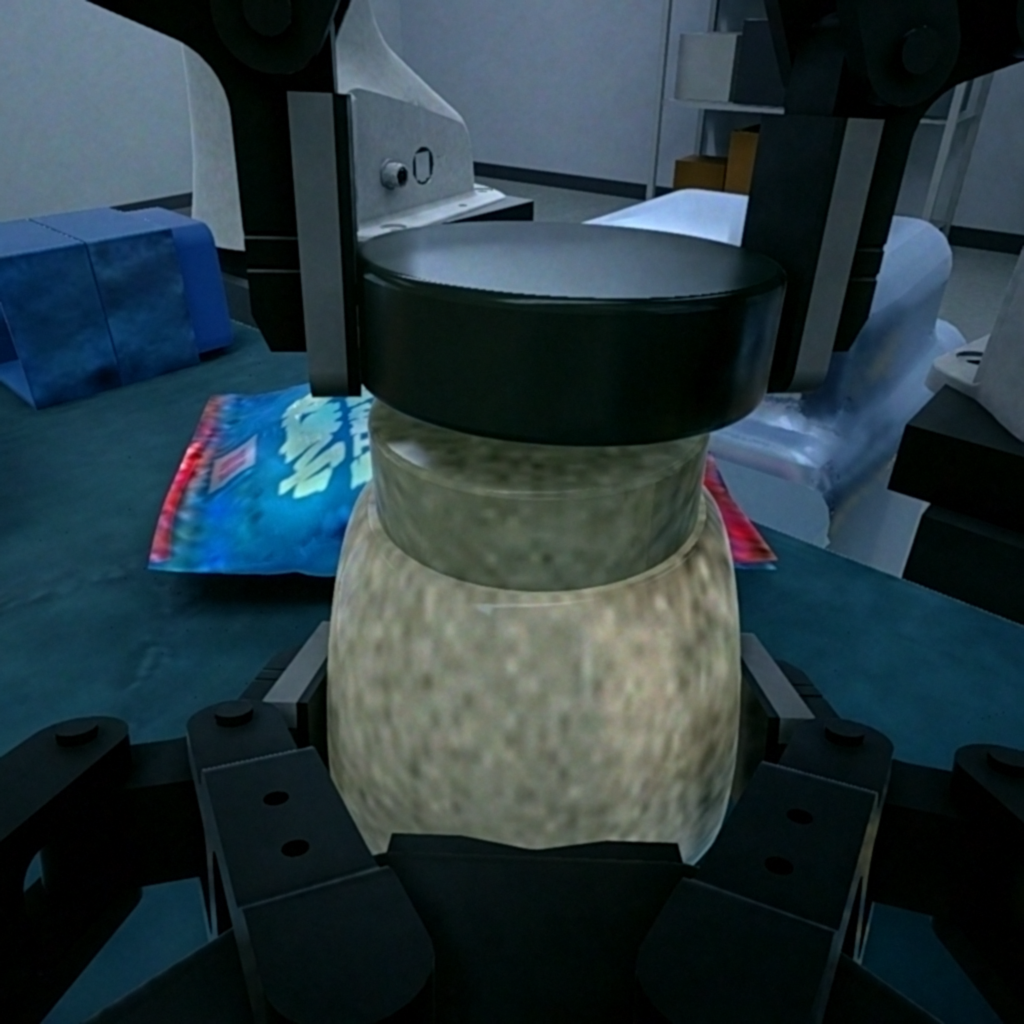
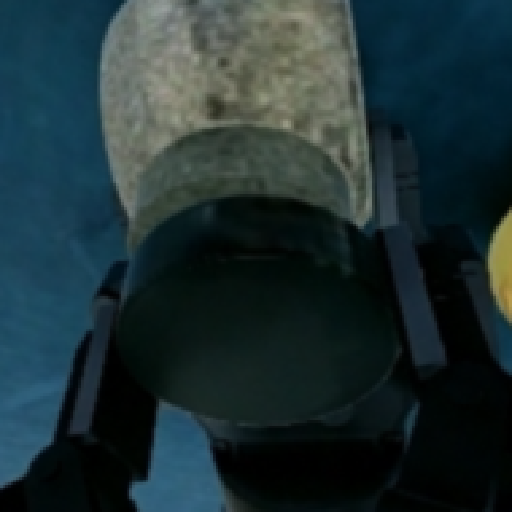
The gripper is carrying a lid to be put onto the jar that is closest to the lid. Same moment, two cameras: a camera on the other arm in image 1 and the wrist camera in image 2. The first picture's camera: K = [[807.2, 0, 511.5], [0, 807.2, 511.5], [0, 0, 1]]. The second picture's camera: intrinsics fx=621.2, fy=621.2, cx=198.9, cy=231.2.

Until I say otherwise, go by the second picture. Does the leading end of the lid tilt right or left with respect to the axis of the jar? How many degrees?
1° left
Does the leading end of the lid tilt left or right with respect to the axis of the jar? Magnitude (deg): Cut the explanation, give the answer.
1° left
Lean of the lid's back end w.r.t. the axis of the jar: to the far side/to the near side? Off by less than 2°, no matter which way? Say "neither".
Near side
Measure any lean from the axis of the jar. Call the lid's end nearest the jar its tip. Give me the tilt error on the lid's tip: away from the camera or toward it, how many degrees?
Away from the camera, 5°
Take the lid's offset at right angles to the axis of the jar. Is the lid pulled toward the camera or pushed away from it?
pushed
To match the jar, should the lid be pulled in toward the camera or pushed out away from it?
Pulled in
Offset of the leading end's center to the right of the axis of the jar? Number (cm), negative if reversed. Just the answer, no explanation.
0.38
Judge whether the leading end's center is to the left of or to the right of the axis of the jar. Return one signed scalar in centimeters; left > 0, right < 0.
-0.38
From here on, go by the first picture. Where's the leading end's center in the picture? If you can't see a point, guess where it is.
(559, 372)
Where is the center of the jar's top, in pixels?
(538, 405)
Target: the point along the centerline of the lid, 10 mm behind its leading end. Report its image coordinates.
(563, 306)
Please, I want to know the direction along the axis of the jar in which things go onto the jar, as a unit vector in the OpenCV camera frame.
[0.00, 0.84, 0.54]
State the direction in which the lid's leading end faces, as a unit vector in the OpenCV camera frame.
[-0.04, 0.89, 0.46]
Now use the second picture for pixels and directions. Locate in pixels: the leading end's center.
(255, 291)
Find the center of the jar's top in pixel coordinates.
(240, 258)
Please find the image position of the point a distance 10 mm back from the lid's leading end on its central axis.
(255, 324)
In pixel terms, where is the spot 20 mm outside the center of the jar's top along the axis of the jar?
(237, 329)
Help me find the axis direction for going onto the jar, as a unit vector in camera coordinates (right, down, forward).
[0.07, -0.74, 0.67]
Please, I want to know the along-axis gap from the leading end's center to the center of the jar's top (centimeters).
0.74
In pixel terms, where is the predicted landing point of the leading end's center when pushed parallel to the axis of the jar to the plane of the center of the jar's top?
(255, 266)
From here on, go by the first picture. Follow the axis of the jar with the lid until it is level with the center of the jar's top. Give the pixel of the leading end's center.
(557, 416)
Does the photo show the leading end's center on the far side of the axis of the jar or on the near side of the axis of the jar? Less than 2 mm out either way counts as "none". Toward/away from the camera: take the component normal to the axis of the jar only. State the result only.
Near side
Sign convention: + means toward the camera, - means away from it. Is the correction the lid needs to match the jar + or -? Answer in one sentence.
The correction is -.
